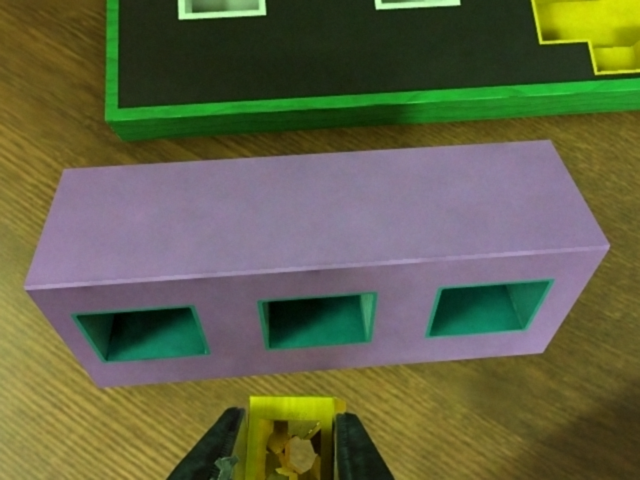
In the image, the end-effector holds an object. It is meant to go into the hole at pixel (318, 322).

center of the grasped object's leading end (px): [299, 397]
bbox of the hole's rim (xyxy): [261, 293, 373, 348]
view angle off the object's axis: 87°
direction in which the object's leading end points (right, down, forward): [0.03, -0.94, 0.34]
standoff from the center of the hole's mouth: 8.3 mm
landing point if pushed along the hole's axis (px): [297, 358]
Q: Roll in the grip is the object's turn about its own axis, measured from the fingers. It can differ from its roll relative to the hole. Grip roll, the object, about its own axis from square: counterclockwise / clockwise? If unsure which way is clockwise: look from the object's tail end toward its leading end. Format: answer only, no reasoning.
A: counterclockwise
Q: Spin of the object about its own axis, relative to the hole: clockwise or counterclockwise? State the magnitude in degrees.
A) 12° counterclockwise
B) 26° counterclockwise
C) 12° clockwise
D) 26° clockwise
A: A
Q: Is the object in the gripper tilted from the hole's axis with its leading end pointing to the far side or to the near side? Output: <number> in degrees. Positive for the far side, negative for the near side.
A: -20
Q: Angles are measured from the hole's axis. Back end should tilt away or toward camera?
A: toward
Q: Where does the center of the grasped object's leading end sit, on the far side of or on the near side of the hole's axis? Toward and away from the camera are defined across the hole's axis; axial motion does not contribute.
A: far side
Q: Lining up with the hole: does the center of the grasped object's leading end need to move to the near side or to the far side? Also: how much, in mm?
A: 13.1 mm to the near side
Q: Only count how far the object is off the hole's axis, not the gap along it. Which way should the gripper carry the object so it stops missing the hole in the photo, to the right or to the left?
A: It should carry it to the right.
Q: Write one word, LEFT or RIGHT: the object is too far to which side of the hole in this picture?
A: LEFT
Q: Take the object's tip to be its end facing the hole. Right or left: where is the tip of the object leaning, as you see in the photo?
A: right
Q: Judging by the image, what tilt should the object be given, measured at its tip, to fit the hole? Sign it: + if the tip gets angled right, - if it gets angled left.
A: -6°
